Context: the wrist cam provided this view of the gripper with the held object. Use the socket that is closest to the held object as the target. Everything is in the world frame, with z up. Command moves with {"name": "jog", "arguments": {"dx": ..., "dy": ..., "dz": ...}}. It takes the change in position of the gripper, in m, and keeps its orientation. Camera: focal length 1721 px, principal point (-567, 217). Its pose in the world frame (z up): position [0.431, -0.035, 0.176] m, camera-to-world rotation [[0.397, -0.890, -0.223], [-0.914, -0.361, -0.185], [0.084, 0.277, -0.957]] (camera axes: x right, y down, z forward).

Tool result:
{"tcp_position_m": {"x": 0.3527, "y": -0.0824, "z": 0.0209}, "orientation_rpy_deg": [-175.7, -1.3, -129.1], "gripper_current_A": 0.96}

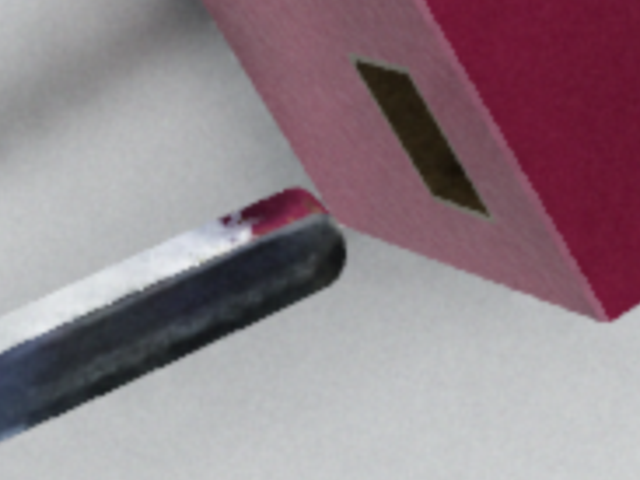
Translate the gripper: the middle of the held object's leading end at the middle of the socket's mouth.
{"name": "jog", "arguments": {"dx": 0.0104, "dy": -0.0014, "dz": 0.0023}}
